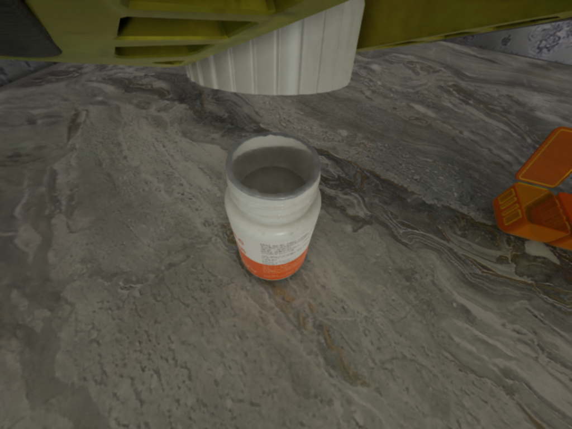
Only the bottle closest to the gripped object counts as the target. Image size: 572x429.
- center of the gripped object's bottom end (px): [270, 74]
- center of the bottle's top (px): [273, 160]
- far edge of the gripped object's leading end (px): [270, 62]
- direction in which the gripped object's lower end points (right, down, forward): [-0.04, 0.74, 0.67]
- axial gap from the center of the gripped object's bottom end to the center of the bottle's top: 28.7 mm
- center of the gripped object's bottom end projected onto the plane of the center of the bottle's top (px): [271, 157]
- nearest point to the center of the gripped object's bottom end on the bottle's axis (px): [274, 77]
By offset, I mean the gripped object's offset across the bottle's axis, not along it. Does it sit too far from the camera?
Yes.
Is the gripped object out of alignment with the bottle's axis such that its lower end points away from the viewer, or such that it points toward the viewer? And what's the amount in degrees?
14° toward
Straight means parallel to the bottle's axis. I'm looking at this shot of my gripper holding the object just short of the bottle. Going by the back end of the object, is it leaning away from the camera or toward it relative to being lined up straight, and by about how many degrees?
Away from the camera, 14°
